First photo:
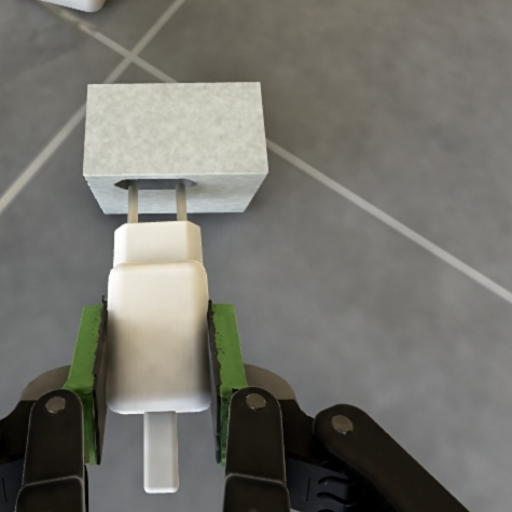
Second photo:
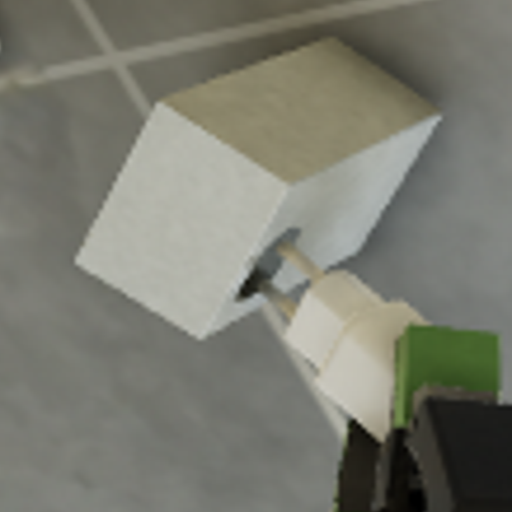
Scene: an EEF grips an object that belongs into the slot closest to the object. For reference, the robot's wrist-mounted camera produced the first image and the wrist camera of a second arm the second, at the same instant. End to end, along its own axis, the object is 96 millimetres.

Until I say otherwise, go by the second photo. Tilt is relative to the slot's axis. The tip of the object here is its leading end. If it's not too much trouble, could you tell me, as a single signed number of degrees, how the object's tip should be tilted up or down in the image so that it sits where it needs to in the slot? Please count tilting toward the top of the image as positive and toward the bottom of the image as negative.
-8°
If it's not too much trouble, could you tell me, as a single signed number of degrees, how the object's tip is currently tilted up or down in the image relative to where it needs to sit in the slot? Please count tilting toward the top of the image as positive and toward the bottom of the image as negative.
+8°
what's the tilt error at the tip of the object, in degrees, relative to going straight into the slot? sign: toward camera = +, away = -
-8°
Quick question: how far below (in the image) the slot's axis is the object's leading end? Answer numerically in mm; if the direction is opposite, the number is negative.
-0.4
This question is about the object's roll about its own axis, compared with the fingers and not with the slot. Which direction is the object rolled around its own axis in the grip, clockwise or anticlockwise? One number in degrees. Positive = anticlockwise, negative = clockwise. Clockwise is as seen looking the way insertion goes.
3
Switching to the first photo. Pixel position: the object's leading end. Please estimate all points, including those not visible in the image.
(156, 186)
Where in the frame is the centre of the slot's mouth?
(155, 184)
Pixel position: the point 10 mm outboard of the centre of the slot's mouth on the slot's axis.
(155, 209)
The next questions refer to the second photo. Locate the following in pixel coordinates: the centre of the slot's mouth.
(268, 264)
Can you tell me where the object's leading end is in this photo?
(272, 265)
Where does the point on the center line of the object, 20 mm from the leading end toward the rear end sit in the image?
(323, 310)
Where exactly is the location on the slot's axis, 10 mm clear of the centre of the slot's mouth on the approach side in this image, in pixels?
(300, 284)
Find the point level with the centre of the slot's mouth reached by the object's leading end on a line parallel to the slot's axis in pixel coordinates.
(269, 263)
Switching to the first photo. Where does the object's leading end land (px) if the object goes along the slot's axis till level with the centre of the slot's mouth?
(156, 184)
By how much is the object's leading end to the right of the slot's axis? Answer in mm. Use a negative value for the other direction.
0.4
